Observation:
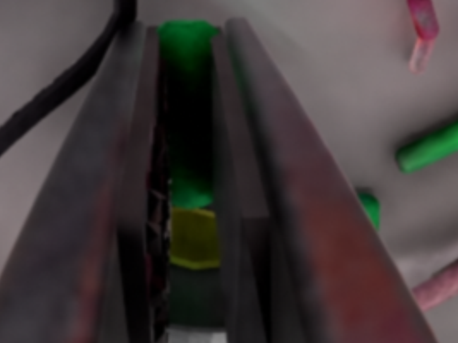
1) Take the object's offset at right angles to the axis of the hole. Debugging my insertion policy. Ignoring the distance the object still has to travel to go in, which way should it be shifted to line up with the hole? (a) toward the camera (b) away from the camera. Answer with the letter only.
b
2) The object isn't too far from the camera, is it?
No, it isn't.
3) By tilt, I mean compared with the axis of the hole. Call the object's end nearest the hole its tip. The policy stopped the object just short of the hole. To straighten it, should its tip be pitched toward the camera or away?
Its tip should be pitched away from the camera.
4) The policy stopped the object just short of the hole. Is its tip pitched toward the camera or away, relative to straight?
Its tip is pitched toward the camera.
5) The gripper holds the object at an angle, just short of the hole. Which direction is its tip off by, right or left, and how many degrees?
Right, 9.9 degrees
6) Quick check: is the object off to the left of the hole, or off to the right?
It's off to the left.
